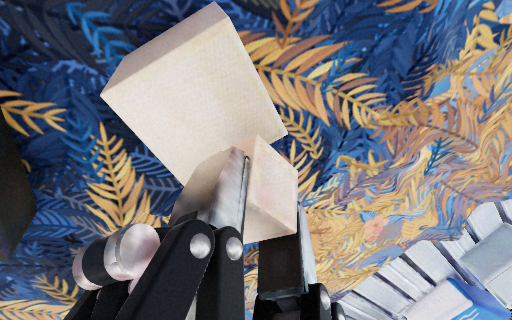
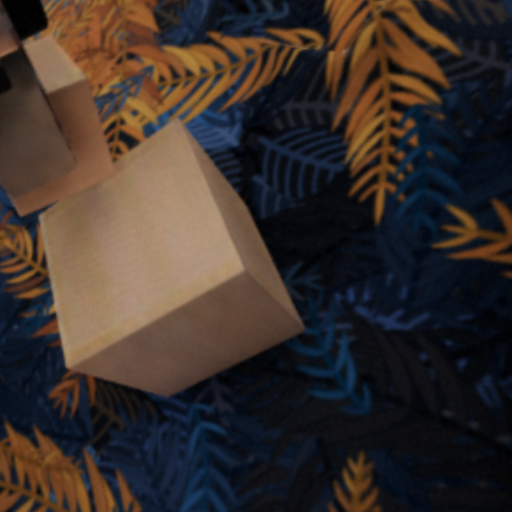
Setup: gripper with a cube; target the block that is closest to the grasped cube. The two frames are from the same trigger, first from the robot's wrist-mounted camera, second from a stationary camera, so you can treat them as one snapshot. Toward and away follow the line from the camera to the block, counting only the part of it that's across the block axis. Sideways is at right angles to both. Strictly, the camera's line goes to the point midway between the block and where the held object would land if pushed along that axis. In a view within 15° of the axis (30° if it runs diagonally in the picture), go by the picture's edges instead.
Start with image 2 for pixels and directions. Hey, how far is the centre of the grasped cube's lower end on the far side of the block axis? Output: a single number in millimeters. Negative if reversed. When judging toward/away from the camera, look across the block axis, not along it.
25.1
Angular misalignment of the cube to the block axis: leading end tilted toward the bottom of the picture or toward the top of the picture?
Down
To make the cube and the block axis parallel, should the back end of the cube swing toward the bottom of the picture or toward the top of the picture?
Down
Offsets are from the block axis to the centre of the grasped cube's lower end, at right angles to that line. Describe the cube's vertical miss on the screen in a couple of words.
Too far up
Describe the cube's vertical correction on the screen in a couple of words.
Move it down
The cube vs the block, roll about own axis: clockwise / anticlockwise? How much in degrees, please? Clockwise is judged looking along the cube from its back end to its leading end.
14° anticlockwise
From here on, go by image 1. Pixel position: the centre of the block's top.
(204, 117)
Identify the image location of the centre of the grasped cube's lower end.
(252, 164)
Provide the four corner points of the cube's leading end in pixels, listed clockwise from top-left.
(205, 157), (256, 132), (298, 170), (248, 188)
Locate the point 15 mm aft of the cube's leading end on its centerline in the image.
(247, 193)
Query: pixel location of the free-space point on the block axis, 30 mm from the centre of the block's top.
(209, 152)
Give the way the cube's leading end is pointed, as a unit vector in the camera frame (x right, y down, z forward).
[0.11, -0.79, 0.61]
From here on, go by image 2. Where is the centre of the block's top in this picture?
(123, 237)
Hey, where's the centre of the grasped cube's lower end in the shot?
(54, 170)
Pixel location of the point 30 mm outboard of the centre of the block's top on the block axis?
(53, 187)
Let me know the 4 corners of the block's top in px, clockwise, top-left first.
(37, 215), (177, 114), (245, 270), (65, 370)
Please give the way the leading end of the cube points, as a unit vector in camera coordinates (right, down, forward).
[0.14, 0.59, 0.80]
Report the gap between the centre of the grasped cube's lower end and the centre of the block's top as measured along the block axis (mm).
15.5
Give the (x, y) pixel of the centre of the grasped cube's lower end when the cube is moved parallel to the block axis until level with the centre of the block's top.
(87, 195)
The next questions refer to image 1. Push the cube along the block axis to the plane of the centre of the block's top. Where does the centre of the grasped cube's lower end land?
(245, 146)
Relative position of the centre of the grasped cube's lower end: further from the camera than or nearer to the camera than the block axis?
Further
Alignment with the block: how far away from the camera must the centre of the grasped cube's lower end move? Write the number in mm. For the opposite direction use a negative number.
-20.5
